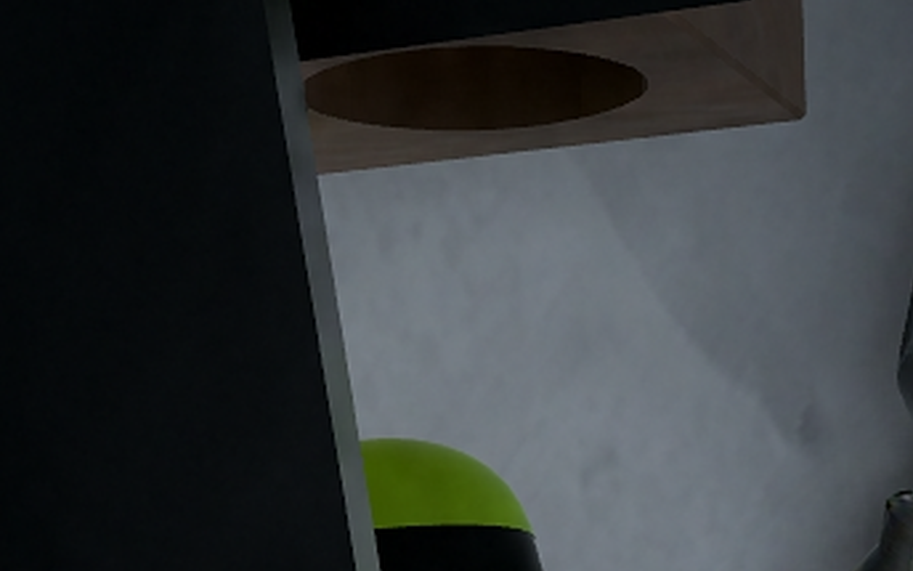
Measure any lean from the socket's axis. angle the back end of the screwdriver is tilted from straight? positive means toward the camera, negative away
+8°

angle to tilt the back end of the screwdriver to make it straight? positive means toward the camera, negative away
-8°

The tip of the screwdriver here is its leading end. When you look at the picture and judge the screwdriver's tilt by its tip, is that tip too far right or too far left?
The tip is too far left.

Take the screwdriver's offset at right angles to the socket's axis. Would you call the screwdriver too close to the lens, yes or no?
No

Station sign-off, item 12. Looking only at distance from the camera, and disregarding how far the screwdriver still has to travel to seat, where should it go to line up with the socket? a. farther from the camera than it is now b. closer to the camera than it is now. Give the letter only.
b

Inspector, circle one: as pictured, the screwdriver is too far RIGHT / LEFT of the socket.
Left

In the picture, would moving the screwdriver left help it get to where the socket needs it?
No
